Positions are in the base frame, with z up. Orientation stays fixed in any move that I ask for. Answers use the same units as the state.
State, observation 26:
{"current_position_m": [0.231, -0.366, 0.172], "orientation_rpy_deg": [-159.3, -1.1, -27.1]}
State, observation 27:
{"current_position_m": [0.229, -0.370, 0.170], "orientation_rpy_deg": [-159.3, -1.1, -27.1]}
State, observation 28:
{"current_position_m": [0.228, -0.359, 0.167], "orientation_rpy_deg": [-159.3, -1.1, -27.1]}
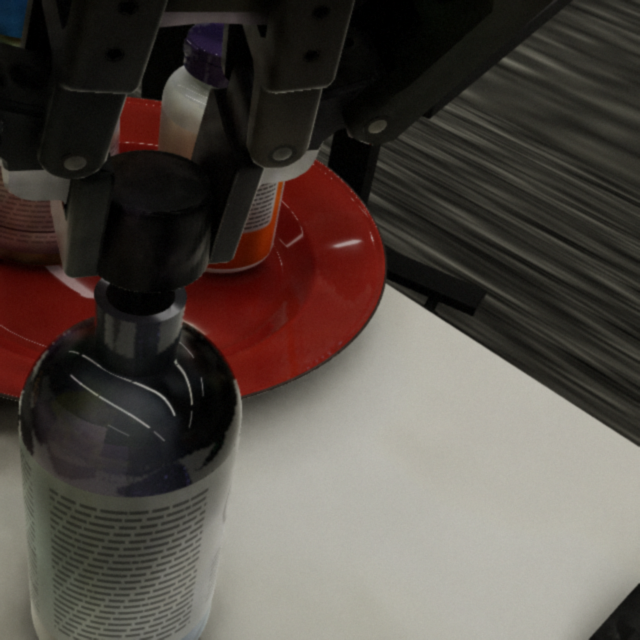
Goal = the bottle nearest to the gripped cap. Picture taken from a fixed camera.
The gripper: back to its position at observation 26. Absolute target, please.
[0.231, -0.366, 0.172]
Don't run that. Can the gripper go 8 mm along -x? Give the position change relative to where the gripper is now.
[-0.008, 0.000, 0.000]
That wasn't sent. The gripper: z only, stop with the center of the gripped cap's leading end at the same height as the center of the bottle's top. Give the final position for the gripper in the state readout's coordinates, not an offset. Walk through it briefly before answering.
Now at [0.228, -0.359, 0.167]
Move by [0.000, 0.000, -0.016]
x: 0.228 + 0.000 = 0.228
y: -0.359 + 0.000 = -0.359
z: 0.167 - 0.016 = 0.151
So: [0.228, -0.359, 0.151]
